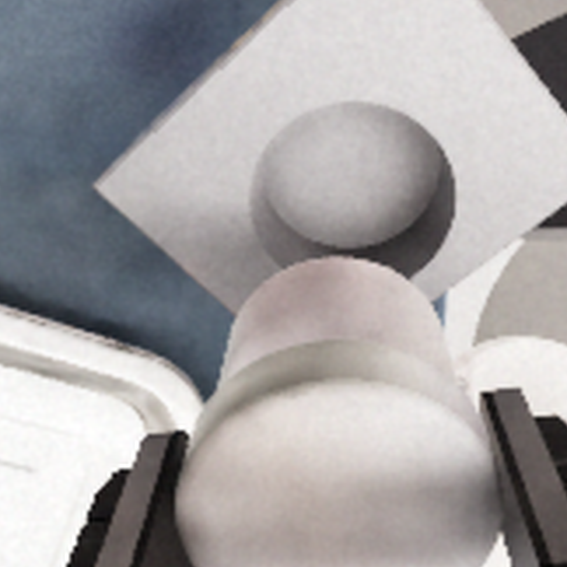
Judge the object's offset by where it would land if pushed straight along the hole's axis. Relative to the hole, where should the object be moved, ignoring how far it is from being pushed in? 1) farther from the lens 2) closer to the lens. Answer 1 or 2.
2
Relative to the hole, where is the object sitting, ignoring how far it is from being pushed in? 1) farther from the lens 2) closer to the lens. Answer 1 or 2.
1
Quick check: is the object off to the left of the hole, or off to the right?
It's off to the left.
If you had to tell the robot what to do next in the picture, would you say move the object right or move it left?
I'd say move it right.
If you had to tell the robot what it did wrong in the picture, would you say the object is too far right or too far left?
I'd say it's too far left.
